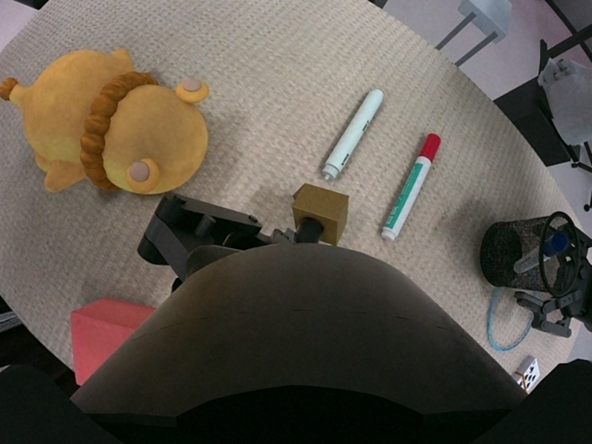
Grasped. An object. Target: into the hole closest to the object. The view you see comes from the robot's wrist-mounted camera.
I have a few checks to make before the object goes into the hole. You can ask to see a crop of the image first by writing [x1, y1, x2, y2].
[260, 180, 360, 280]
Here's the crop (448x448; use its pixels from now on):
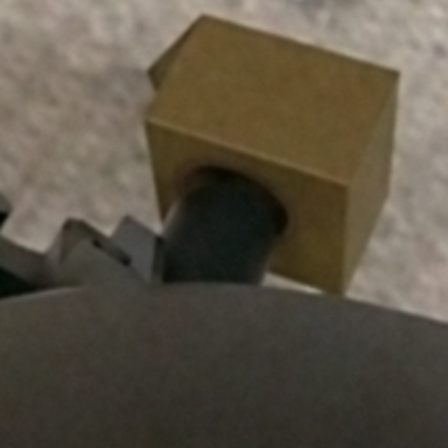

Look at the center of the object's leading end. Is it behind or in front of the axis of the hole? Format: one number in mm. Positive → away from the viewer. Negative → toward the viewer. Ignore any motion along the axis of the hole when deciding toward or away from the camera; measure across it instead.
+0.3

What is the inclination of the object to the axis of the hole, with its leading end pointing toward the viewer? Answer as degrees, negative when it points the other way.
-27
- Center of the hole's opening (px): (235, 202)
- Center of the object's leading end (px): (223, 228)
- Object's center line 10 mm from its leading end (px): (208, 262)
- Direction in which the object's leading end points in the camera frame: [0.26, -0.50, 0.83]
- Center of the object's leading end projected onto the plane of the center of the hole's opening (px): (235, 203)
